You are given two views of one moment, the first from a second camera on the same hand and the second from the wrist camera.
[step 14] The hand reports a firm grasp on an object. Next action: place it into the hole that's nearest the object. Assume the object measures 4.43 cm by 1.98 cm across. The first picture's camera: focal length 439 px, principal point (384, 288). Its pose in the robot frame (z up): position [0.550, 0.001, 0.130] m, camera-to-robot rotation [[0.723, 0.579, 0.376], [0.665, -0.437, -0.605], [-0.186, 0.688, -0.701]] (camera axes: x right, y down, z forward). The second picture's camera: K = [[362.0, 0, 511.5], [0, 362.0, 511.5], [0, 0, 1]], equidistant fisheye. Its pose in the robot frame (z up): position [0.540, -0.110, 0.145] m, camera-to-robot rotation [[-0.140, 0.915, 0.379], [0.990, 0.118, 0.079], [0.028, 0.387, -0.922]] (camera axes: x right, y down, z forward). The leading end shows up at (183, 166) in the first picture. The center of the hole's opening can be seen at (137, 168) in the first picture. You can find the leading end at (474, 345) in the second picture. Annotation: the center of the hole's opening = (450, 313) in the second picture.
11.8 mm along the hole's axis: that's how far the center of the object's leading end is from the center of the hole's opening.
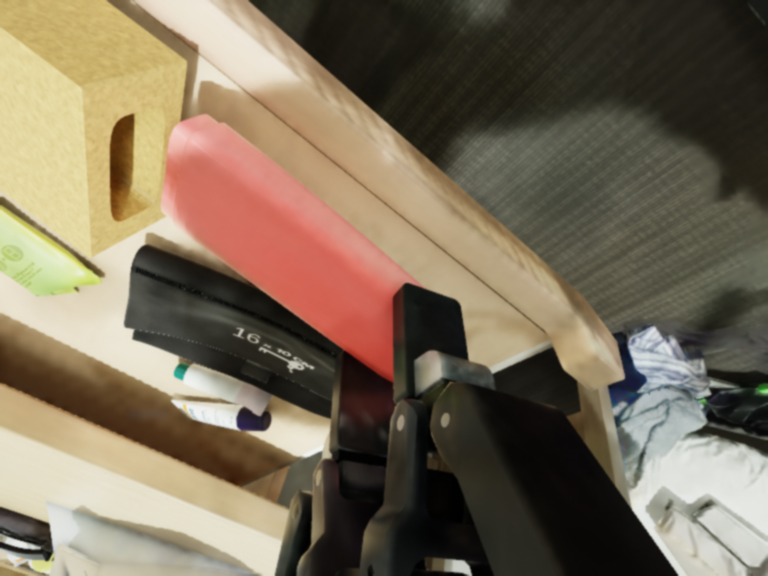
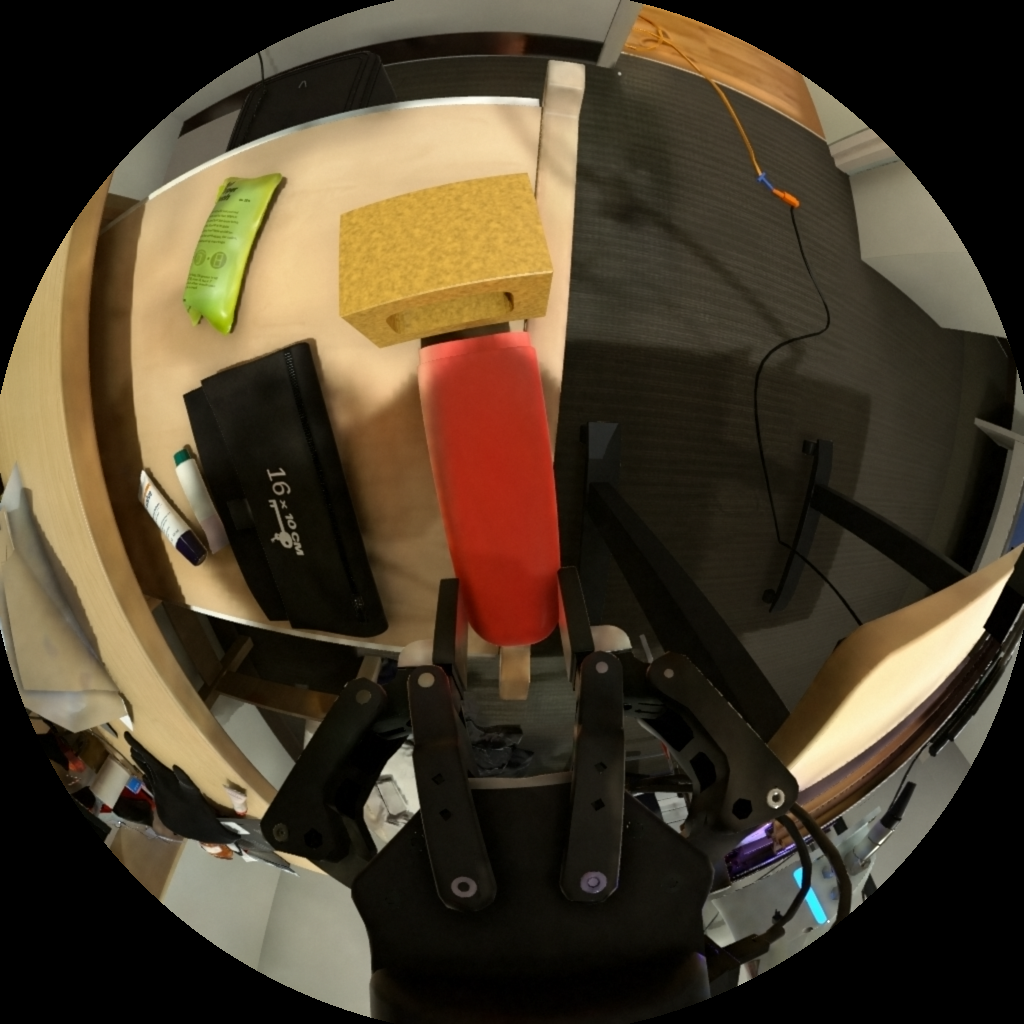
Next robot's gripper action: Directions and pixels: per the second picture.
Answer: Move the object 7.0 mm left and 7.6 mm closer to the camera. Then slide it straight in.

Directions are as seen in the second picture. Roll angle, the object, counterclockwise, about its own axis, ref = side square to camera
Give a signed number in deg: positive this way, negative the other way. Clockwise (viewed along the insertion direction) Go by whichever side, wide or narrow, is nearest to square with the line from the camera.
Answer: 3.7

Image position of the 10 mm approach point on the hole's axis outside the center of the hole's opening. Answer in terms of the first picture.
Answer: (160, 185)

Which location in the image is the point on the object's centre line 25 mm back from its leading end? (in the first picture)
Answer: (239, 209)

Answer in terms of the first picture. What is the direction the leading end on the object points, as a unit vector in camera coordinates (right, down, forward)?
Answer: [-0.79, -0.61, 0.01]

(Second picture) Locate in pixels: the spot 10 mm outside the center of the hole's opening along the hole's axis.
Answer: (454, 337)

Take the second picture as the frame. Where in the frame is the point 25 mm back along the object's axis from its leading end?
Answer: (483, 408)

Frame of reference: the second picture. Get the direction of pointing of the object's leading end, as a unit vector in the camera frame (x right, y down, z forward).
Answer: [-0.15, -0.98, -0.11]

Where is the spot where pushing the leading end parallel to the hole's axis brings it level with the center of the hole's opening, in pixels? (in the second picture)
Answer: (470, 318)

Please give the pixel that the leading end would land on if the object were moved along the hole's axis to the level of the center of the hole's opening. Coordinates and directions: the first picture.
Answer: (157, 146)
